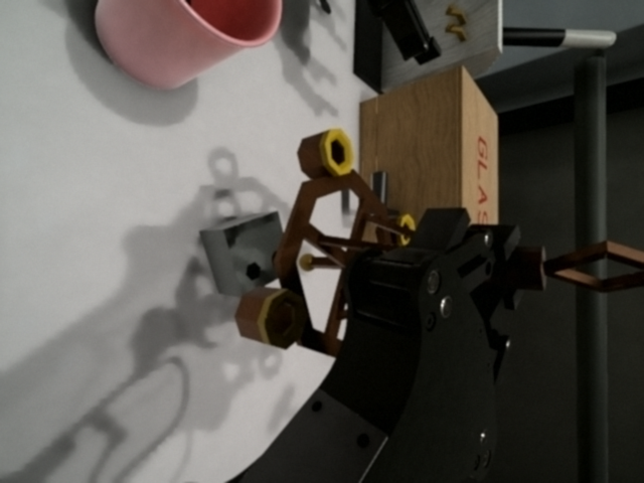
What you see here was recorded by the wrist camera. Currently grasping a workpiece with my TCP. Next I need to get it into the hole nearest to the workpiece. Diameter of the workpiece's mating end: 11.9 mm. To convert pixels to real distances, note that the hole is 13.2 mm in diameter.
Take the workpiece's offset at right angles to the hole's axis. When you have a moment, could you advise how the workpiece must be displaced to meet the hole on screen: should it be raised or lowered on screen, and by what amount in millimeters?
Raised, 2 mm
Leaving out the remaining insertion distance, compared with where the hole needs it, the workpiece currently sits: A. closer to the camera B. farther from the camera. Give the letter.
A
